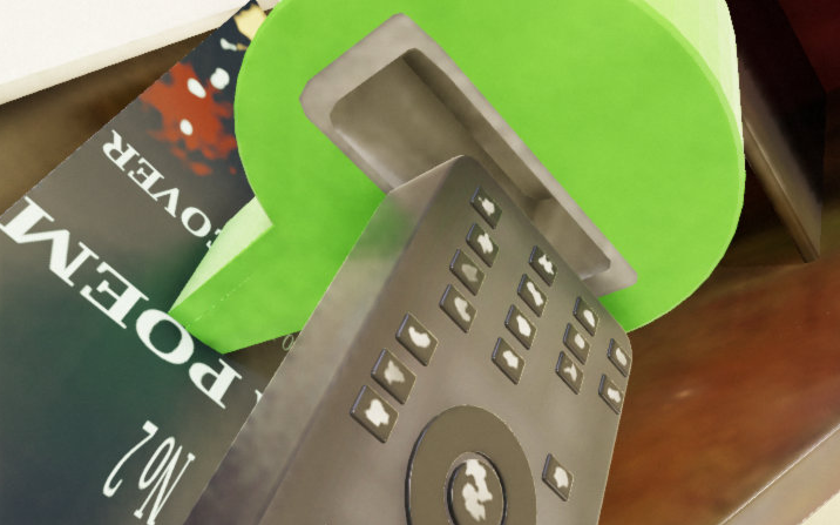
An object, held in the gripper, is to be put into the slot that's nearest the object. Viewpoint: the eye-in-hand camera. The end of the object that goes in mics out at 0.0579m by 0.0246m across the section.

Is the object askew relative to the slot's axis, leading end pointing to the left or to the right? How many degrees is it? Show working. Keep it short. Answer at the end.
Leading end at (514,264)
50 mm back along its center line: (430,481)
If it were straight, that would be at (461,490)
The difference has a component of 31.9 px to the left
At about 6.33 px/mm, that's 31.9 / 6.33 = 5.0 mm
Its rear end leans asin(5.0 / 50) = 6° that way, so its leading end points to the right
=> right, 6°
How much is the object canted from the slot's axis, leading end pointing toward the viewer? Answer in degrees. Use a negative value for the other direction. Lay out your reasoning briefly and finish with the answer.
If it were straight, the object would be seen about 47° from end-on
It's seen about 48° from end-on
Its rear end leans 48 - 47 = 1° away from the viewer, so its leading end points toward the viewer
=> 1
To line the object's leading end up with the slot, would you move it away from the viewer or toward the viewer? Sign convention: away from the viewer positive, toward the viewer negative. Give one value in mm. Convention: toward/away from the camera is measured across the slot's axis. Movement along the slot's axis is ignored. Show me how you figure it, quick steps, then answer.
Leading end at (514,264), slot at (472,193)
Gap along the axis ≈ 2.4 mm
Pushed straight in, it lands at (516,256)
Its miss has a component of 49.2 px away from the viewer
Scale that way ≈ 3.57 px/mm
Offset = 49.2 / 3.57 = 13.8 mm
=> -13.8
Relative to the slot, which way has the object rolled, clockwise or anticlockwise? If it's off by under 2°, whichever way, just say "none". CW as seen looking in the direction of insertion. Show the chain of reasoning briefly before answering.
Across its leading end, its midline runs from (430,170) to (588,347)
Matched to the slot, that would run from (431,170) to (587,347)
So it's rolled about 1° anticlockwise
=> none
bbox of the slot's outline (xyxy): [318, 42, 616, 306]
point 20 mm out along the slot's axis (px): (448,266)
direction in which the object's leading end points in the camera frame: [0.33, -0.67, 0.66]
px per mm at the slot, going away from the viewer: 3.8
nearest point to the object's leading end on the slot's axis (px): (469,201)
